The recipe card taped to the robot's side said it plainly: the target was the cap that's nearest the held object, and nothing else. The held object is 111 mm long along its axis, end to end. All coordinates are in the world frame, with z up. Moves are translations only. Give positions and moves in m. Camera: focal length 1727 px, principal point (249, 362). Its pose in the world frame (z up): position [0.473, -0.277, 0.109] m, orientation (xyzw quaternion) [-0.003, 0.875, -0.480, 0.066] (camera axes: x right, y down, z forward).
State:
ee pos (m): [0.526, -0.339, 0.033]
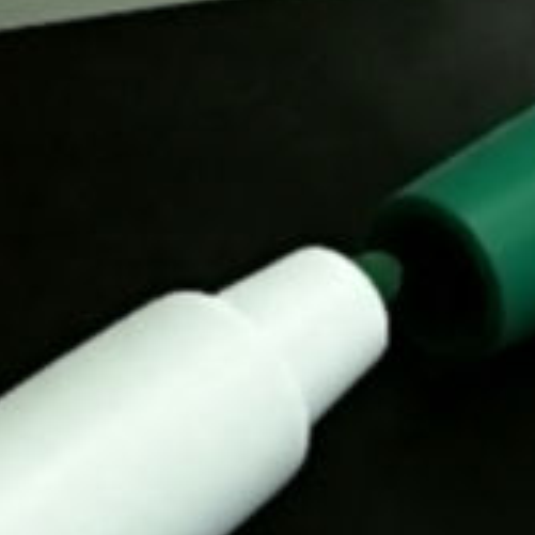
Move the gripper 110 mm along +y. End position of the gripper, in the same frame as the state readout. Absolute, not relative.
[0.526, -0.229, 0.033]

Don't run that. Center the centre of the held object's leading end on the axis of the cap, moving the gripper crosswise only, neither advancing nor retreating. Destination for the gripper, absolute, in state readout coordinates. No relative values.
[0.524, -0.337, 0.031]
